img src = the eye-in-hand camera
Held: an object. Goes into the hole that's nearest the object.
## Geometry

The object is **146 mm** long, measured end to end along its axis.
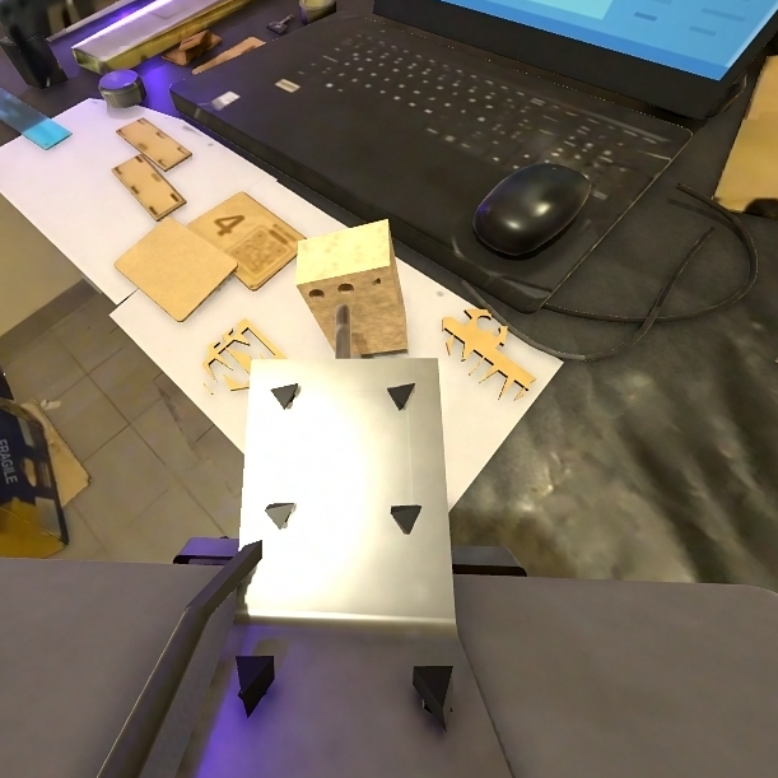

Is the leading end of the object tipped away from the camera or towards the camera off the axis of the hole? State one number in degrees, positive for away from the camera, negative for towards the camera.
7
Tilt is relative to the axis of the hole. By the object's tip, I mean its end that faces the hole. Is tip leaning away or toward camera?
away
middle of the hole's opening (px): (345, 288)
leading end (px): (343, 309)
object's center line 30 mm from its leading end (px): (343, 353)
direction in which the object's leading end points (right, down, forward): [0.04, -0.86, 0.51]
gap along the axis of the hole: 12.7 mm
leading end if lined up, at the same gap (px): (345, 307)
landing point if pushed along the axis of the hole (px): (343, 290)
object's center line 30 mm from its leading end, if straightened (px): (342, 357)
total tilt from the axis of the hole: 7°
